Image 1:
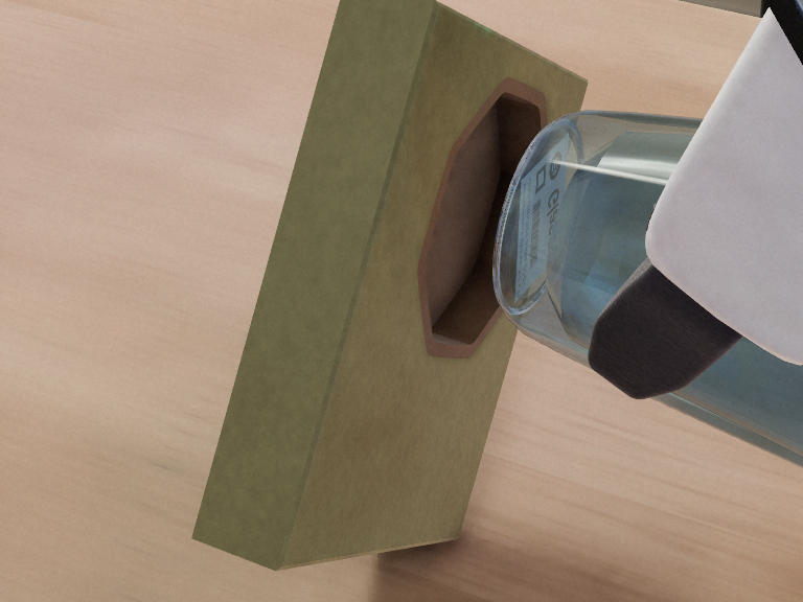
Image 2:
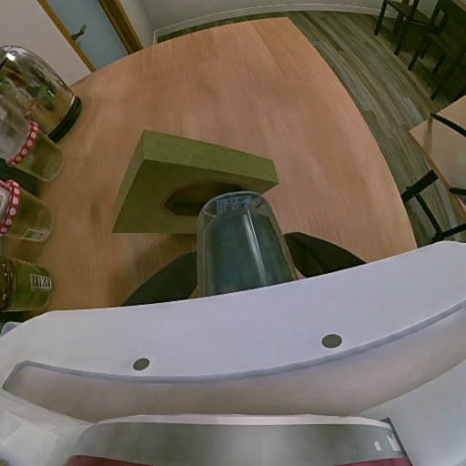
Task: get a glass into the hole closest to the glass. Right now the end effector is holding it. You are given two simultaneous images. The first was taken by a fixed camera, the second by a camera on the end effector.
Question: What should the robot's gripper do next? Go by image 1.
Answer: Move the glass 4.2 mm down in the image and 21.6 mm closer to the camera. Then push it straight in.

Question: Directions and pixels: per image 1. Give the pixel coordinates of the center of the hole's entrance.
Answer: (487, 221)

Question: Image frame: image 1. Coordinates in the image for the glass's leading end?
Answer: (535, 216)

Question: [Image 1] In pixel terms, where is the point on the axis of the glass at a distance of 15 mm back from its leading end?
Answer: (595, 233)

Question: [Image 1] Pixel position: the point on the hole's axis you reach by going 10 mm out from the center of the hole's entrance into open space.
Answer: (528, 233)

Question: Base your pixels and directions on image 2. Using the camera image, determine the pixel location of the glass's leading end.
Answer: (232, 204)

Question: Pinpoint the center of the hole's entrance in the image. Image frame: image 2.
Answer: (204, 201)

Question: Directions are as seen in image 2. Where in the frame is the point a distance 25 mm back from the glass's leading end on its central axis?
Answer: (238, 235)

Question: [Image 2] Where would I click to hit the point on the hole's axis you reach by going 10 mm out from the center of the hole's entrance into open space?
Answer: (206, 213)

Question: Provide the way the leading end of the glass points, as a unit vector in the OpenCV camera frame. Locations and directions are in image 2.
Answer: [-0.19, -0.95, 0.25]

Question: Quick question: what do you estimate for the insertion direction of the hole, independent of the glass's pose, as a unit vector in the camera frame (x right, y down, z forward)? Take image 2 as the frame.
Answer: [-0.18, -0.95, 0.25]

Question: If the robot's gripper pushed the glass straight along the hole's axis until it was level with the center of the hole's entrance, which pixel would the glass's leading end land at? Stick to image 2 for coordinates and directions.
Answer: (232, 201)

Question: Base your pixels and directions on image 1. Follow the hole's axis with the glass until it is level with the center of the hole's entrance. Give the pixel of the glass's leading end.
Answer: (525, 213)

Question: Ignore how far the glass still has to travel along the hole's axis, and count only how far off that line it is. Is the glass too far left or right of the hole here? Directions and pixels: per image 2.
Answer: right

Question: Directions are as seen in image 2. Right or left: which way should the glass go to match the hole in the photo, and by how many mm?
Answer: Left, 19.9 mm
